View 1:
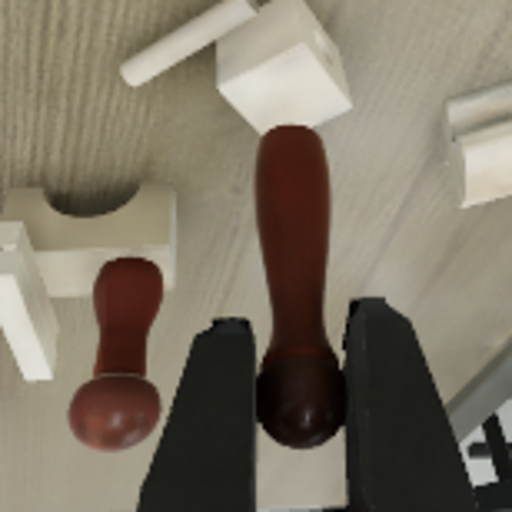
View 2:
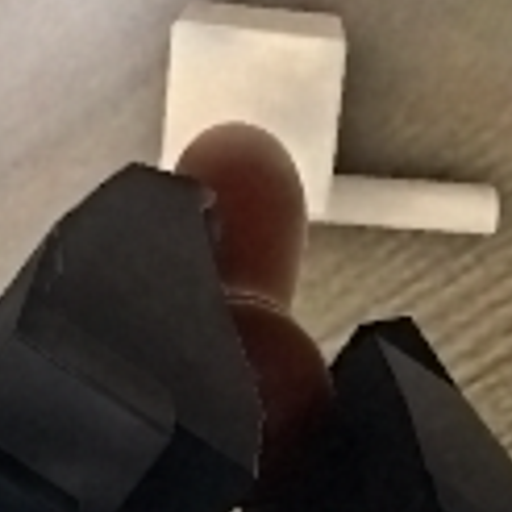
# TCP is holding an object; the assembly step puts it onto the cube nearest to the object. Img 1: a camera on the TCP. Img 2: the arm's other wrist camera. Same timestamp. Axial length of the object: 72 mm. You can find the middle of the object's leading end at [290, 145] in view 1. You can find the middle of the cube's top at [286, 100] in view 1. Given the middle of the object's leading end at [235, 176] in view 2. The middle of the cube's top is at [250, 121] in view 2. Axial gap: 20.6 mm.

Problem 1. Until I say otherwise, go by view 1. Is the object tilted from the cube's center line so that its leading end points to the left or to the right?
Right
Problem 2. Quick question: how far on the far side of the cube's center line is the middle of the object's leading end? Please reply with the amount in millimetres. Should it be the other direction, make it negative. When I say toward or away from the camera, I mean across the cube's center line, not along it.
-3.2
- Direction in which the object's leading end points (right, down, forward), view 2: [0.07, -0.15, 0.99]
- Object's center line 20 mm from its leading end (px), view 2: [235, 226]
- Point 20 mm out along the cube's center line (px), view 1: [293, 151]
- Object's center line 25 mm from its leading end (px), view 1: [293, 225]
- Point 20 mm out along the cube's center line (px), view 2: [243, 155]
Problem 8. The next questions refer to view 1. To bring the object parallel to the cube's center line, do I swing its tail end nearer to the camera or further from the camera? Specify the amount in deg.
0.8 degrees nearer
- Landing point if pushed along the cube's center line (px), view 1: [283, 92]
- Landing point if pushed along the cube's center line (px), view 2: [243, 139]
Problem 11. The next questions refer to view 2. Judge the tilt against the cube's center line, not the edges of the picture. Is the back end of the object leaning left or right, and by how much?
Right, 3.5°
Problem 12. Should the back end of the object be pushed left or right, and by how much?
Left, 3.5°
